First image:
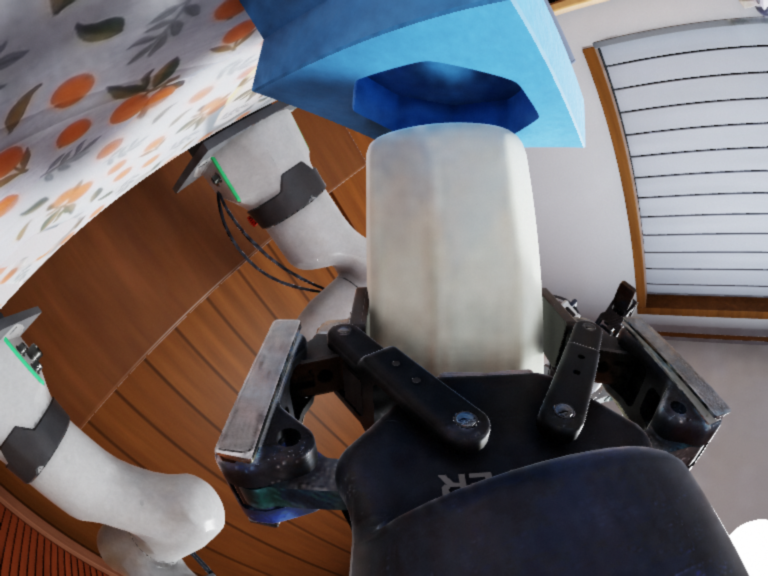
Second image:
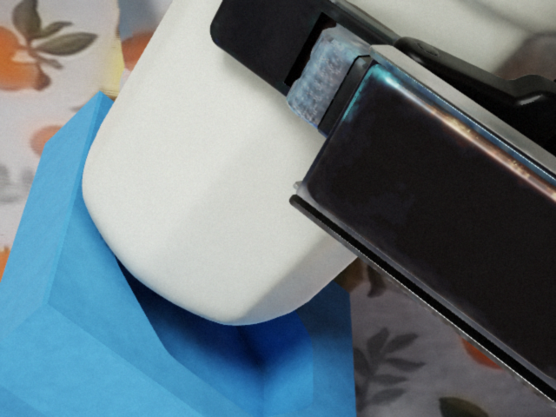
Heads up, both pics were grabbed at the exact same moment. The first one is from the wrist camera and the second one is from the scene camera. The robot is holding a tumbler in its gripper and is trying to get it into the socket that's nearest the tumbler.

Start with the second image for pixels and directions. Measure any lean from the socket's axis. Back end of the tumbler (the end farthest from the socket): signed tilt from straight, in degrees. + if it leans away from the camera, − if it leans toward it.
-8°
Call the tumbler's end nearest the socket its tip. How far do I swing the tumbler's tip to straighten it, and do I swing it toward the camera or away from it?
8°, toward the camera
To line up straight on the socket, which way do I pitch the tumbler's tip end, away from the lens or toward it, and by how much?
Toward the lens, 8°
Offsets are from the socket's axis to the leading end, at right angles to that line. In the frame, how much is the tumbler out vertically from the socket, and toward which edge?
19.0 mm, toward the top edge
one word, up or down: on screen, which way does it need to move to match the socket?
down
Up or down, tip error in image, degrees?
Down 8°
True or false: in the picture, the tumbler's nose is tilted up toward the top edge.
False
